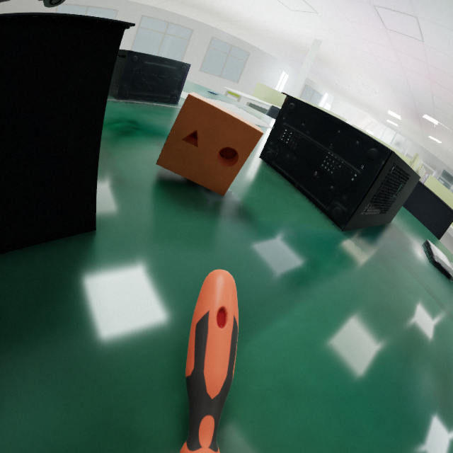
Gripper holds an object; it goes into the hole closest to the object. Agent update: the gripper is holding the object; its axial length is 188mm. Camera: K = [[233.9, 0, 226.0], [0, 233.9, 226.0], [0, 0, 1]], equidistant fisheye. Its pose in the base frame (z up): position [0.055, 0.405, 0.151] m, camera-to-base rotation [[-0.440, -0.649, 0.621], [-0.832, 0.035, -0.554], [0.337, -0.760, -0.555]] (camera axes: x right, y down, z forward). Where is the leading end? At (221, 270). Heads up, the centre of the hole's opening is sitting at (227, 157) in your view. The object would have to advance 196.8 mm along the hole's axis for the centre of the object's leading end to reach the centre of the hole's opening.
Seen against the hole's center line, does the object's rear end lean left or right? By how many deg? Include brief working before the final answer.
Leading end at (221, 270)
50 mm back along its center line: (211, 358)
If it were straight, that would be at (218, 351)
The difference has a component of 7.1 px left
At about 2.15 px/mm, that's 7.1 / 2.15 = 3.3 mm
Its rear end leans asin(3.3 / 50) = 4° that way, so its leading end points right
Answer: 4° left

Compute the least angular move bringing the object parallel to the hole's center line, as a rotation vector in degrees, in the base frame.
[8, 15, -1]

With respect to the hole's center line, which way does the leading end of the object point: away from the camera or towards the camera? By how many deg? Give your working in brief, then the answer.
If it were straight, the object would be seen about 47° from end-on
It's seen about 63° from end-on
Its rear end leans 63 - 47 = 16° away from the camera, so its leading end points towards the camera
Answer: 16° towards

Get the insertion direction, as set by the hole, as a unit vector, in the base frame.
[0.88, -0.48, 0.00]

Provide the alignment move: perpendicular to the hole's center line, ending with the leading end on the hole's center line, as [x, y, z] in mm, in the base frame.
[-1.2, -2.1, 0.6]

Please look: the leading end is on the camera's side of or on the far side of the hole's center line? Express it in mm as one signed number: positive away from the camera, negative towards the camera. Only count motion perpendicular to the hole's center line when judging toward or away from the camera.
-0.2

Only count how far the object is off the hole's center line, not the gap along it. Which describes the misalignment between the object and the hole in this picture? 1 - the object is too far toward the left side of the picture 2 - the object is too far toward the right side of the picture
1

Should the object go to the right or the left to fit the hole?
It should go to the right.
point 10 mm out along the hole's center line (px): (227, 159)
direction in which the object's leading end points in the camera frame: [0.09, -0.79, 0.61]
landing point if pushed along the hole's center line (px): (226, 156)
